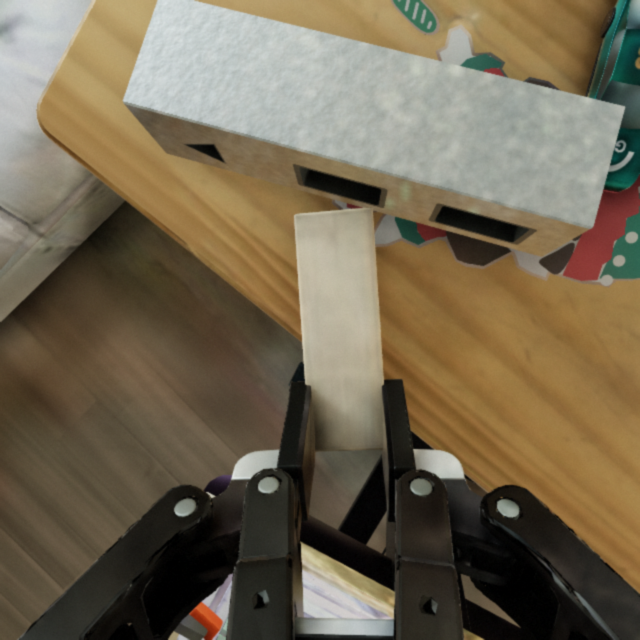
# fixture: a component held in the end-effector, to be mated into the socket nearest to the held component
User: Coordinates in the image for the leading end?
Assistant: (334, 214)
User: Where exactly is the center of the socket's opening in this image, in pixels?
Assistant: (340, 187)
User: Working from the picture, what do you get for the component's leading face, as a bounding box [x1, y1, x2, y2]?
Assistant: [293, 206, 372, 221]
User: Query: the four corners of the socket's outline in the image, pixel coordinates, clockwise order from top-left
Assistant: (298, 166), (381, 189), (378, 205), (303, 185)
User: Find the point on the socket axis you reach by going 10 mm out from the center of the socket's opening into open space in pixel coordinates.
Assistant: (331, 215)
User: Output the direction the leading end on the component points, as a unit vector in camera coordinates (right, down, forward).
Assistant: [-0.07, -1.00, -0.01]
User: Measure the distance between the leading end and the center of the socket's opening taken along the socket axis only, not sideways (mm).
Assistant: 9
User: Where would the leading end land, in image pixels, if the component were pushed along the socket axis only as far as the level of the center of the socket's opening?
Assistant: (342, 187)
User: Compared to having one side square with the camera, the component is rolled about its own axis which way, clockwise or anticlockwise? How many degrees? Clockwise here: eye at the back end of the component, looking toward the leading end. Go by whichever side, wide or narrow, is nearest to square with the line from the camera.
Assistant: 4° anticlockwise
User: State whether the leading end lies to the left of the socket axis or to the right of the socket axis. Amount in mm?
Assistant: 1 mm right
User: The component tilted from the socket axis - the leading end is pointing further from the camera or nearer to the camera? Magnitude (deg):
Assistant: 4° nearer
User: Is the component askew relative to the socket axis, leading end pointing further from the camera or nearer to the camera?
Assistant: nearer
